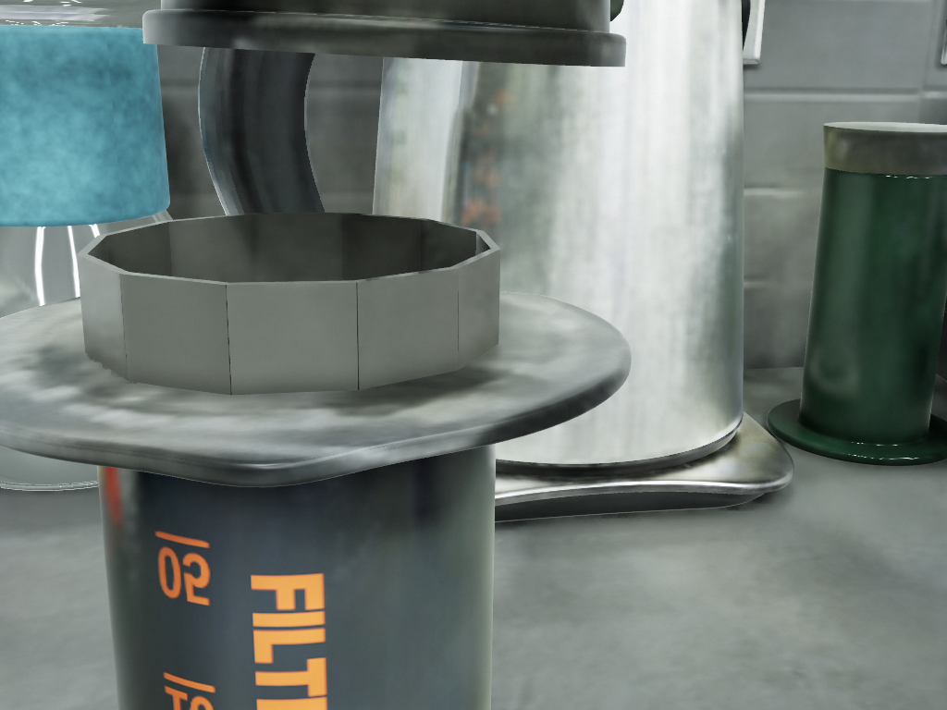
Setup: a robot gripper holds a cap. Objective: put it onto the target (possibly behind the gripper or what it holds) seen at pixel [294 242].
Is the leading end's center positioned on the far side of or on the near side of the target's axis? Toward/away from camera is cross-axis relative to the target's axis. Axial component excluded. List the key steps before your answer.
Leading end at [388, 58], target at [294, 242]
Gap along the axis ≈ 27.3 mm
Pushed straight on, it lands at [389, 230]
Its miss has a component of 11.4 px to the far side
Scale that way ≈ 1.05 px/mm
Offset = 11.4 / 1.05 = 10.9 mm
=> far side
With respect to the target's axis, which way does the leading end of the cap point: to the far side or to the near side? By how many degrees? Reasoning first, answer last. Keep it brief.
If it were straight, the cap would be seen about 89° from end-on
It's seen about 90° from end-on
Its top leans 90 - 89 = 1° to the far side, so its leading end points to the near side
=> near side, 1°
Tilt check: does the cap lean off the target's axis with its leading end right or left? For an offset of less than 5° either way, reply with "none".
none
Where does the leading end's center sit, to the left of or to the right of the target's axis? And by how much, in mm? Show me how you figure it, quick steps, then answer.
Leading end at [388, 58], target at [294, 242]
Gap along the axis ≈ 27.3 mm
Pushed straight on, it lands at [389, 230]
Its miss has a component of 95.1 px right
Scale that way ≈ 6.32 px/mm
Offset = 95.1 / 6.32 = 15.0 mm
=> right, 15.0 mm
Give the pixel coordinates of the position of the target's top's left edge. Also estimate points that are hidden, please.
[81, 243]
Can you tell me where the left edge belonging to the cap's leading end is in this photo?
[146, 48]
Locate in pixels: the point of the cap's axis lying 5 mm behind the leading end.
[388, 25]
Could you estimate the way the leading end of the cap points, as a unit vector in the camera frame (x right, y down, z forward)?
[-0.04, 0.96, 0.26]
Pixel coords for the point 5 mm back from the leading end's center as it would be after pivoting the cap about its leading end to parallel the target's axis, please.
[388, 25]
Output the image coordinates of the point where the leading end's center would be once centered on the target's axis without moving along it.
[288, 57]
